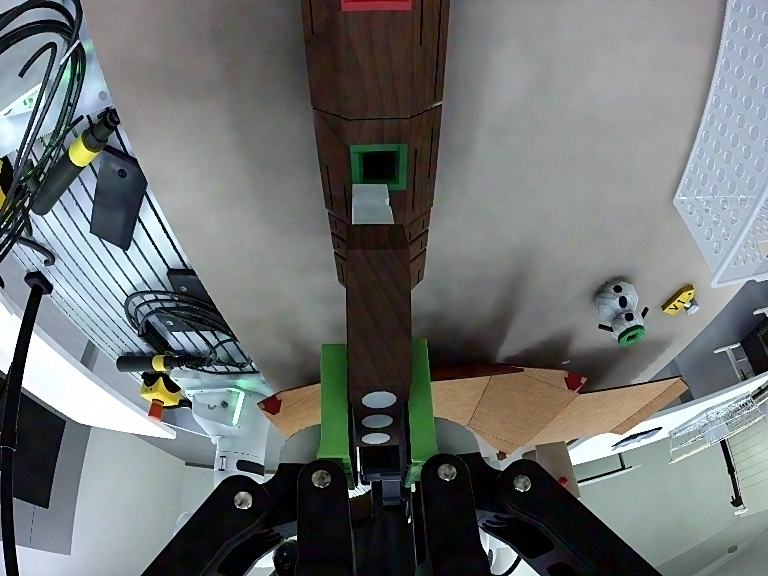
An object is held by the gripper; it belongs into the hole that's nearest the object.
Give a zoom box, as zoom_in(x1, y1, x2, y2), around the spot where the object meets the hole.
zoom_in(280, 70, 470, 260)
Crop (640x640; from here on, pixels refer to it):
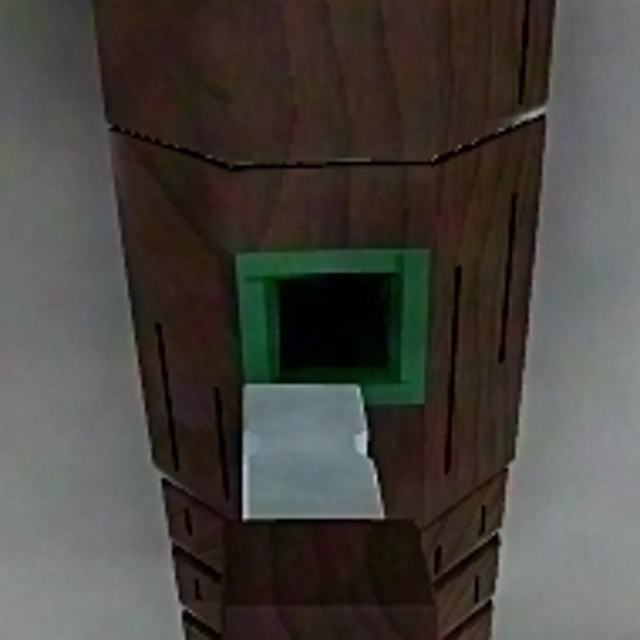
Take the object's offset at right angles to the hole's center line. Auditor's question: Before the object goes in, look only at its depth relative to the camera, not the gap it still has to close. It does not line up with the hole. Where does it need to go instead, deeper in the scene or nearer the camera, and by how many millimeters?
Nearer the camera, 4.7 mm
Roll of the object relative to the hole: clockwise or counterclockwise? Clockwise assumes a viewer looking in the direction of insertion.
Clockwise
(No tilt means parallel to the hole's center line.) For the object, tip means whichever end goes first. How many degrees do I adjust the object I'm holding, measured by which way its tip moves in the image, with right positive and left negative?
2°
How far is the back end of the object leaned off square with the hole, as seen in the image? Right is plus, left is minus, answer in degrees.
2°
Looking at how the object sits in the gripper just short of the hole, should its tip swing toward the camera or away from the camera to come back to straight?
Its tip should swing 8° toward the camera.
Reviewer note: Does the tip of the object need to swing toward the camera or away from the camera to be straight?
The tip needs to swing 8° toward the camera.
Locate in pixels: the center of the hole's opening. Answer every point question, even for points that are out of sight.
(334, 331)
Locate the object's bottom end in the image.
(298, 419)
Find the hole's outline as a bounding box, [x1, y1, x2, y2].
[268, 275, 397, 384]
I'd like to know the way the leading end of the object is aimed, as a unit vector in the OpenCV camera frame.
[-0.08, -0.68, 0.73]
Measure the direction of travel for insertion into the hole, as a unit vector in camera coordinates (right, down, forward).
[-0.04, -0.77, 0.63]
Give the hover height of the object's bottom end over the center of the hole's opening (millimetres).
10.4 mm
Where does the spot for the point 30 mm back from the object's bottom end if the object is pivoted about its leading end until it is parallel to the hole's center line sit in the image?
(302, 614)
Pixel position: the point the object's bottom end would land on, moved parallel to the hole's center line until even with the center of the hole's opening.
(297, 367)
